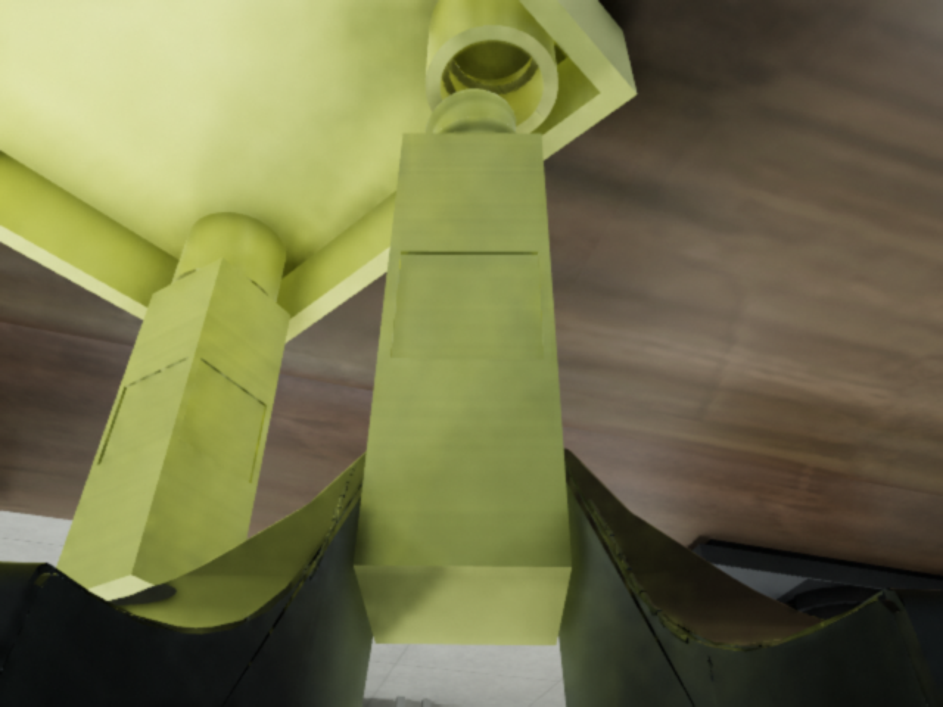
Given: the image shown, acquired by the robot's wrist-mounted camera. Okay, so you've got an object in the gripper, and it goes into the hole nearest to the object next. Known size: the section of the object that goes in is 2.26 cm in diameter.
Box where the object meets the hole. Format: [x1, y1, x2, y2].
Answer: [220, 0, 640, 420]
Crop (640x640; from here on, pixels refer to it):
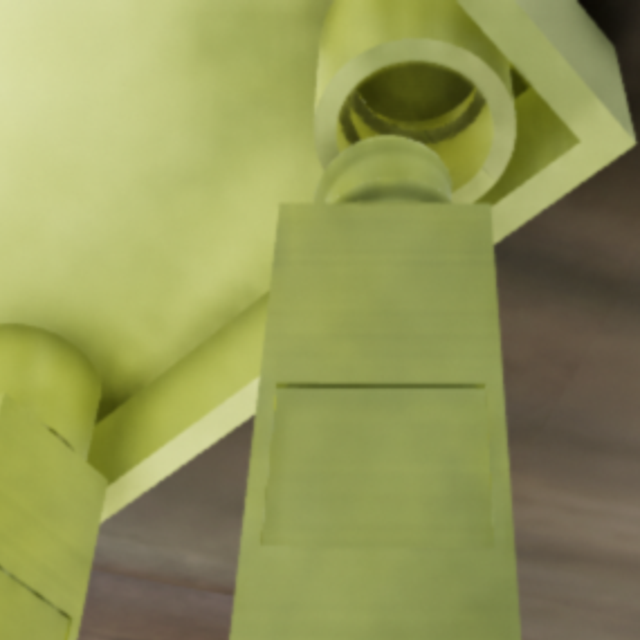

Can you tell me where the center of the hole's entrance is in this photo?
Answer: (414, 134)

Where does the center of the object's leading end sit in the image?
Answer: (388, 187)

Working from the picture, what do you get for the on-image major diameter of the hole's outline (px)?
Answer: 158 px

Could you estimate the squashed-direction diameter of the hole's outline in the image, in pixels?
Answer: 140 px

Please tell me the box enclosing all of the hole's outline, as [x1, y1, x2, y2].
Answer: [336, 61, 493, 202]

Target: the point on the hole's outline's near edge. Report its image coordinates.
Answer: (414, 60)

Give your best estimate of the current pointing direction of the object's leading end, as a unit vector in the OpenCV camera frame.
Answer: [0.01, -0.77, 0.64]

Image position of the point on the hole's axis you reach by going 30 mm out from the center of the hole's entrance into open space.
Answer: (417, 252)

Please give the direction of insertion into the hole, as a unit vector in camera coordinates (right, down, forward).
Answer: [0.00, -0.77, 0.64]

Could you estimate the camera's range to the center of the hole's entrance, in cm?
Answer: 20.4 cm

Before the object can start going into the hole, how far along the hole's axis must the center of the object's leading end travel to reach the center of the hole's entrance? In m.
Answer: 0.001 m

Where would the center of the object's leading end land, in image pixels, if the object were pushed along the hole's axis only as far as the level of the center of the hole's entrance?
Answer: (388, 184)

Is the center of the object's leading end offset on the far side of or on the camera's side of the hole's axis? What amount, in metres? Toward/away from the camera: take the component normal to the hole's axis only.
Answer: far side, 0.009 m

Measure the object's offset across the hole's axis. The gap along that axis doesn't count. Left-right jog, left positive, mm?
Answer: -4 mm

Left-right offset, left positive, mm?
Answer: 4 mm

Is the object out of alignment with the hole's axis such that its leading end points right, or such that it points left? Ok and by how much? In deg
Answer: right, 0.6°
